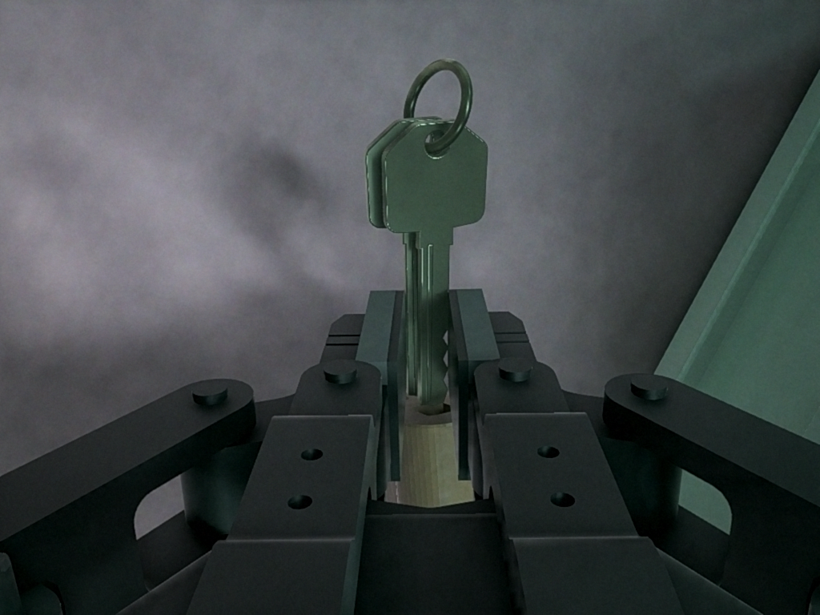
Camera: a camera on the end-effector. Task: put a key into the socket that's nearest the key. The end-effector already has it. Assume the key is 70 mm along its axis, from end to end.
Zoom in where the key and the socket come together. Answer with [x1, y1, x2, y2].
[320, 270, 490, 440]
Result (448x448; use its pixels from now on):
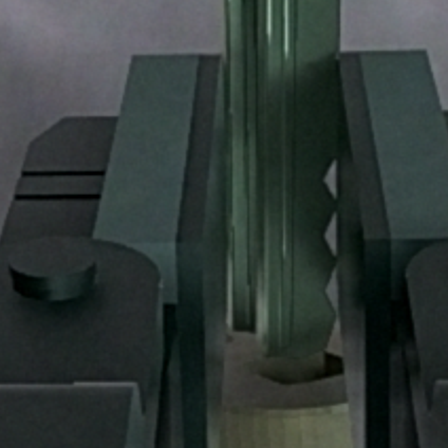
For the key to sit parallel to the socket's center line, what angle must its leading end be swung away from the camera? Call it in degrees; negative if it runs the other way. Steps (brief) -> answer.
If it were straight, the key would be seen about 71° from end-on
It's seen about 56° from end-on
Its rear end leans 71 - 56 = 15° nearer to the camera, so its leading end points further from the camera
Answer: -15
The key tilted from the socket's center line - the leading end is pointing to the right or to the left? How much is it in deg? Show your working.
Leading end at (277, 343)
20 mm back along its center line: (277, 124)
If it were straight, that would be at (259, 102)
The difference has a component of 16.4 px to the right
At about 12.85 px/mm, that's 16.4 / 12.85 = 1.3 mm
Its rear end leans asin(1.3 / 20) = 4° that way, so its leading end points to the left
Answer: left, 4°
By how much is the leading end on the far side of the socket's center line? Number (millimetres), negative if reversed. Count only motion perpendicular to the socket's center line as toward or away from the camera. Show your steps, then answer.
Leading end at (277, 343), socket at (301, 366)
Gap along the axis ≈ 2.1 mm
Pushed straight in, it lands at (279, 367)
Its miss has a component of 0.4 px further from the camera
Scale that way ≈ 4.21 px/mm
Offset = 0.4 / 4.21 = 0.1 mm
Answer: 0.1
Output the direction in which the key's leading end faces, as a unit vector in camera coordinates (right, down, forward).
[0.01, 0.89, 0.45]
